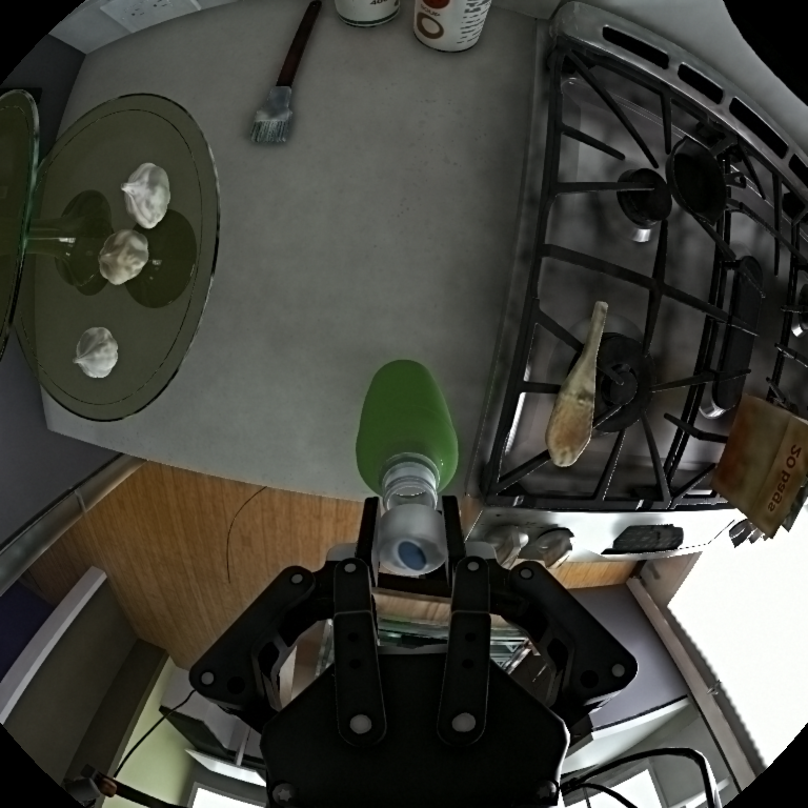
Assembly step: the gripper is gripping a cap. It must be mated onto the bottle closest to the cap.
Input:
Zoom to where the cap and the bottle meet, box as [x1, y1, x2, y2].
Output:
[330, 450, 470, 590]
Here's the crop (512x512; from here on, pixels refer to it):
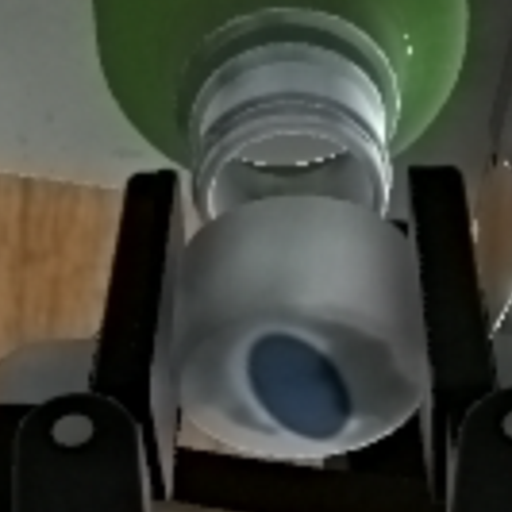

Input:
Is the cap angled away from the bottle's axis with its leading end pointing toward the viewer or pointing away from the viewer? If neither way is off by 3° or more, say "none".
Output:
toward

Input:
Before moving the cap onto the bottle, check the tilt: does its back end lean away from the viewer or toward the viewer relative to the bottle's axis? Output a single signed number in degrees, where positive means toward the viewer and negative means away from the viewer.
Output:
-8

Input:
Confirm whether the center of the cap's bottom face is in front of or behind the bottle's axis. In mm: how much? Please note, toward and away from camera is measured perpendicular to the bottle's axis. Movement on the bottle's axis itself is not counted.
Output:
0.7 mm in front
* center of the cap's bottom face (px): [298, 282]
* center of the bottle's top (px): [292, 203]
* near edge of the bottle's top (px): [288, 121]
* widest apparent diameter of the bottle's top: 192 px
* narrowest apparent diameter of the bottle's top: 154 px

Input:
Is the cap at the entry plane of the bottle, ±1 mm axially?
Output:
no
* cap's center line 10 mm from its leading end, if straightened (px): [300, 334]
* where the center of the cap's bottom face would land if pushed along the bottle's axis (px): [294, 198]
